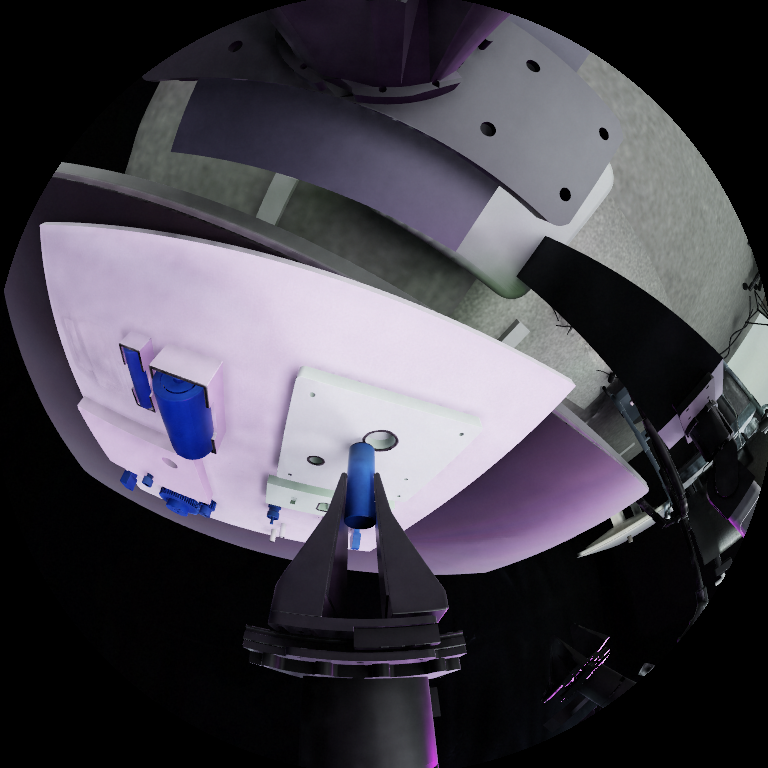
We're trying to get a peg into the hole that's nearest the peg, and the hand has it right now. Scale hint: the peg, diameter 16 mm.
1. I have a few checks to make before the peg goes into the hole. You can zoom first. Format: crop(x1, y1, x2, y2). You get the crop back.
crop(290, 410, 440, 560)
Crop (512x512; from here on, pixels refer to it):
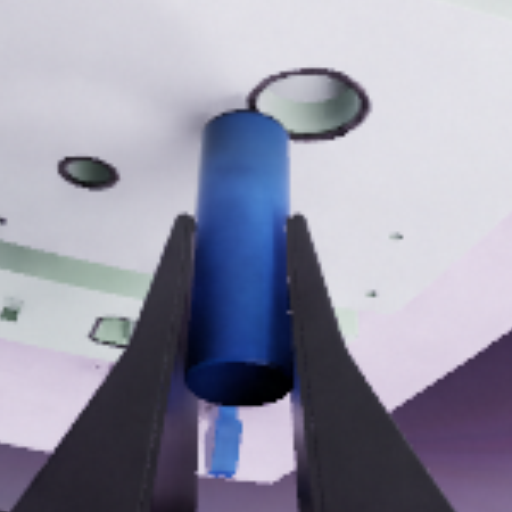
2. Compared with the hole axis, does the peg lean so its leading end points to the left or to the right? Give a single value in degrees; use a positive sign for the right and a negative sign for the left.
-1
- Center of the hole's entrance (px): [308, 106]
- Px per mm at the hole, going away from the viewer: 3.4
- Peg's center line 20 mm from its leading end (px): [242, 226]
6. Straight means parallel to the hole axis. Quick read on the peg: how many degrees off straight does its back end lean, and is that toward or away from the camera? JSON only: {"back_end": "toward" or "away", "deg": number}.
{"back_end": "toward", "deg": 8}
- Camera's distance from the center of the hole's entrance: 16.3 cm
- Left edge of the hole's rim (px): [256, 105]
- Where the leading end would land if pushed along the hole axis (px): [245, 127]
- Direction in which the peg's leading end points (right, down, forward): [-0.04, -0.55, 0.84]
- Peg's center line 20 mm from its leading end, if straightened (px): [240, 235]
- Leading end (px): [244, 138]
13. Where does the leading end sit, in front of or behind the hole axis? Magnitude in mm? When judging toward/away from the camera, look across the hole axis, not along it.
Behind, 6.8 mm
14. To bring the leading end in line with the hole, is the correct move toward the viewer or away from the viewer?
Toward
